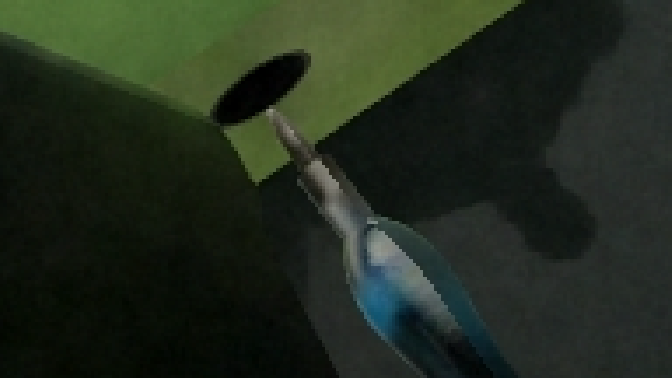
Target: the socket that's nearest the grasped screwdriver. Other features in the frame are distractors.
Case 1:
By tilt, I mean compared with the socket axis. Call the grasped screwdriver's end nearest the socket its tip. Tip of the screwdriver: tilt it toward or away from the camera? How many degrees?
Away, 5°
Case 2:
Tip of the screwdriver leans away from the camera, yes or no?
No
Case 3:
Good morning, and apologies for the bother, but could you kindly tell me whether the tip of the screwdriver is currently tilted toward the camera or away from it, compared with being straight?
Toward
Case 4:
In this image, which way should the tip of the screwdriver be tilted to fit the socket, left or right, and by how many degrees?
Right, 2 degrees
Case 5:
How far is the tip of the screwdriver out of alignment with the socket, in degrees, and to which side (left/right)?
2 degrees, left
